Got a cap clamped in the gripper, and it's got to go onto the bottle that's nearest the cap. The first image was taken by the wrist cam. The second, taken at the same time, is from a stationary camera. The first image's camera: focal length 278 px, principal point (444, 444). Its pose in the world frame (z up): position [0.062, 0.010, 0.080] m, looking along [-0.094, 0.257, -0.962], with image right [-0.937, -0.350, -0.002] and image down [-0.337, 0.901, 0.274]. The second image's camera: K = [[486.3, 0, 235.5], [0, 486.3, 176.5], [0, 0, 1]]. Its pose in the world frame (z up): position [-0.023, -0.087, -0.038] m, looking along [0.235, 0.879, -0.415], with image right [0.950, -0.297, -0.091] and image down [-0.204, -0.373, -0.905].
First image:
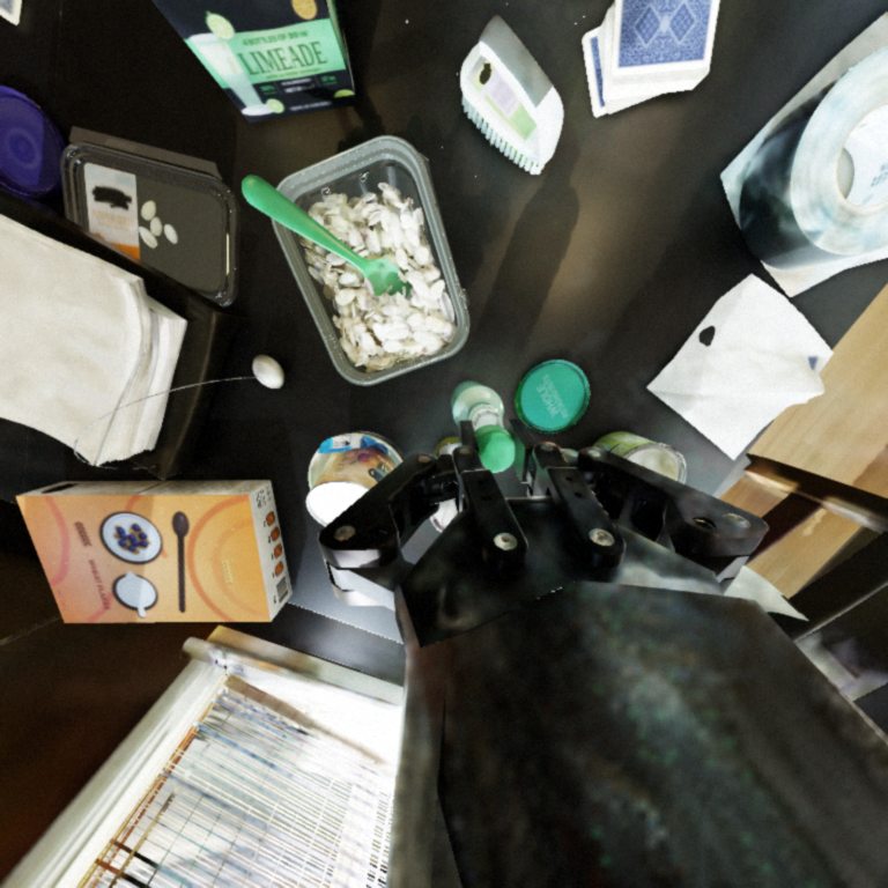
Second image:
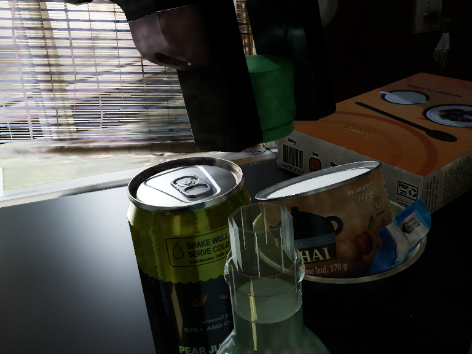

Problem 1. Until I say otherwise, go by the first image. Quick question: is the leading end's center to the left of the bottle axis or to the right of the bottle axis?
left
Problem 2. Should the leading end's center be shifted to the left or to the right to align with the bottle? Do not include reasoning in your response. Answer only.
right
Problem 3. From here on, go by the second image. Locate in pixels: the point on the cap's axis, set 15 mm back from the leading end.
(250, 79)
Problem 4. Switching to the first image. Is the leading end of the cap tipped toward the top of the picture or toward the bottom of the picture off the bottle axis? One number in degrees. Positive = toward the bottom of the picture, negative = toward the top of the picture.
+1
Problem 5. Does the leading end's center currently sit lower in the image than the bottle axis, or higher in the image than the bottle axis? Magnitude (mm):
lower, 5 mm
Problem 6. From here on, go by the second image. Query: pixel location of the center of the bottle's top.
(259, 216)
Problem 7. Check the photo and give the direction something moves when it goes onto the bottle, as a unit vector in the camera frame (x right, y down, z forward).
[0.09, 0.91, 0.42]
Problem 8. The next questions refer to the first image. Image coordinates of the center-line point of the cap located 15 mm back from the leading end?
(493, 450)
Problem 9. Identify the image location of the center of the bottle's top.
(489, 427)
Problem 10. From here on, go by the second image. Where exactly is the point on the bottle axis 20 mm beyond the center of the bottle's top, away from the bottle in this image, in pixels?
(255, 157)
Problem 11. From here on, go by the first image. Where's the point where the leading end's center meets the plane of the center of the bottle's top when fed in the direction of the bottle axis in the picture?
(483, 433)
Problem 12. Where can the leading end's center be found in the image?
(489, 443)
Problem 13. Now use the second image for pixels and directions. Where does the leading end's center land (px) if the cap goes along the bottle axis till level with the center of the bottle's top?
(259, 207)
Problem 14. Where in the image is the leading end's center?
(253, 128)
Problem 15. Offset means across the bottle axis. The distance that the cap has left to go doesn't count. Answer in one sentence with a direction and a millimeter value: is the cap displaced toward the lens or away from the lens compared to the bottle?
It is displaced 6 mm away from the lens.
